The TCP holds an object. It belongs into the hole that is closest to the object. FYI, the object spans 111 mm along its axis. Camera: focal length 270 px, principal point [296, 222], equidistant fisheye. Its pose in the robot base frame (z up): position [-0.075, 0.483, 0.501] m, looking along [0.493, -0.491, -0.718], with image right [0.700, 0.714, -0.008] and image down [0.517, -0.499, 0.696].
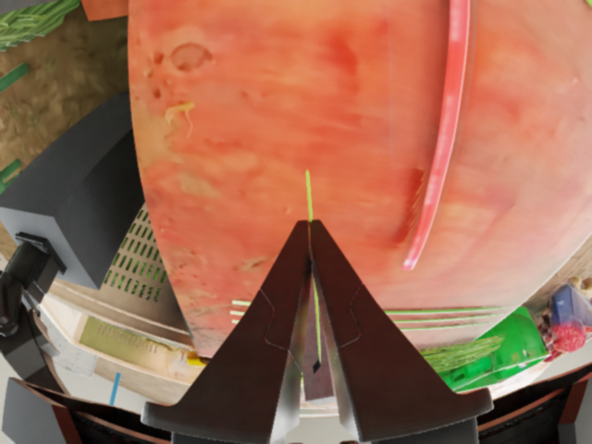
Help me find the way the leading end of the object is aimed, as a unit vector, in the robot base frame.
[0.75, -0.60, 0.28]
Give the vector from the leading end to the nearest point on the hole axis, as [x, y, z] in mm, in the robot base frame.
[-1.2, -2.7, 0.5]
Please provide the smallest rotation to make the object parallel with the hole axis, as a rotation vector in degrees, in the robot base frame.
[7, 15, 15]
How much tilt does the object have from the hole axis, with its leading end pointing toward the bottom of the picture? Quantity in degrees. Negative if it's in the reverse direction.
16
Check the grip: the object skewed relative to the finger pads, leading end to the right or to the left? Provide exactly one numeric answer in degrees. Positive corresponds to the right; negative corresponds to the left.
0
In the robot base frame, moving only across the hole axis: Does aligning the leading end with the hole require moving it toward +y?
No
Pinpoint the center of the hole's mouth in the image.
[316, 366]
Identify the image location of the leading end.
[320, 363]
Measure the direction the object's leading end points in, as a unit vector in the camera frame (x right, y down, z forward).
[0.09, 0.88, 0.46]
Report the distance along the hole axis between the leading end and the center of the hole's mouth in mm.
2.7 mm
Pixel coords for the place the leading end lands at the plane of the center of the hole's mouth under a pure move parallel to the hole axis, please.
[321, 364]
